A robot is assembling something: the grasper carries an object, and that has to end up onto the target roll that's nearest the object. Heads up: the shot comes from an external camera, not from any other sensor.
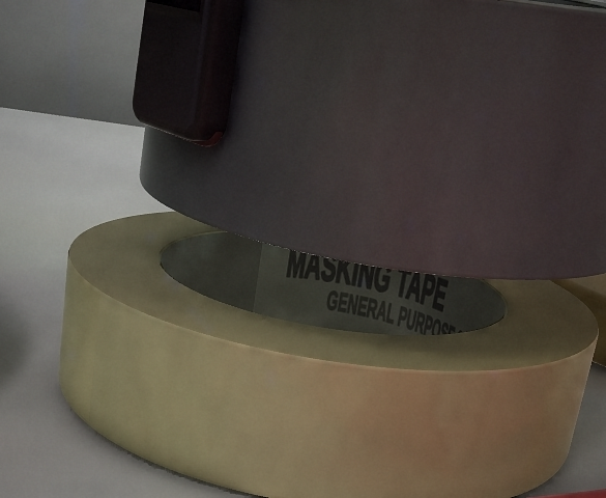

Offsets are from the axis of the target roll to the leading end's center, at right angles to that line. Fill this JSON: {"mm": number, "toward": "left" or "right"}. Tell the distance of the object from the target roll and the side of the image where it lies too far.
{"mm": 8.7, "toward": "right"}
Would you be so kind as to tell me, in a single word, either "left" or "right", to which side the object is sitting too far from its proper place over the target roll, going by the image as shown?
right
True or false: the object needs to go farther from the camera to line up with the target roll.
True
